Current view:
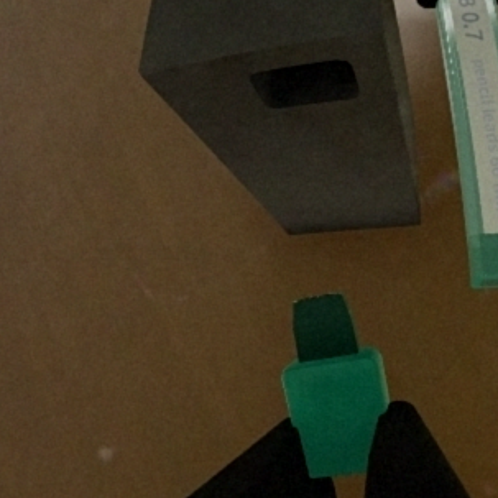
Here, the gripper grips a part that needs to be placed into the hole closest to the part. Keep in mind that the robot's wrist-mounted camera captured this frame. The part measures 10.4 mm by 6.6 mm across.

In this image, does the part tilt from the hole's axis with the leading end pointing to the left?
yes
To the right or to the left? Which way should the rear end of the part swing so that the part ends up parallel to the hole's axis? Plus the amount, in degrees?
10.8° left
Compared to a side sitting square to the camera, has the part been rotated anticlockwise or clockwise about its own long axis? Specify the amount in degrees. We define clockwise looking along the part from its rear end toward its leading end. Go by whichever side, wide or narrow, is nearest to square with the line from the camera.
12.3° anticlockwise
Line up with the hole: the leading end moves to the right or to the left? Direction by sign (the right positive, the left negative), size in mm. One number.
-1
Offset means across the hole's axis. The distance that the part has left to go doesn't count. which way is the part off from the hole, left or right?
right
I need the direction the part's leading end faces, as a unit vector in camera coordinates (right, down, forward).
[-0.19, -0.97, -0.15]
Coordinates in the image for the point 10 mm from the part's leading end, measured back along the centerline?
[336, 386]
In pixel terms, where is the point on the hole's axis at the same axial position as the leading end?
[305, 302]
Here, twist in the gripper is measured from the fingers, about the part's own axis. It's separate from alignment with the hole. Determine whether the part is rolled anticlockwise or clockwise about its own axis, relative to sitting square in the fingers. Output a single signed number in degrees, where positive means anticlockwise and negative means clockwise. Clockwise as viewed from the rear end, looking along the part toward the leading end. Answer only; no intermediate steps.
1.5
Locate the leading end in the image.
[318, 296]
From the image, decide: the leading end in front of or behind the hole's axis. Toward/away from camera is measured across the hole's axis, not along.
in front
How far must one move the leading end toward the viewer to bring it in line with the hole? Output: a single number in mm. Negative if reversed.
-3
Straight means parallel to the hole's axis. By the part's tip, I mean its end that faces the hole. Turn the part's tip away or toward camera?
away
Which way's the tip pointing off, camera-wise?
Toward the camera.
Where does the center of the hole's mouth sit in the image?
[305, 85]
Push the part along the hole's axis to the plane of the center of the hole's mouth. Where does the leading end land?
[316, 71]
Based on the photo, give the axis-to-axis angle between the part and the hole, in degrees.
19.3
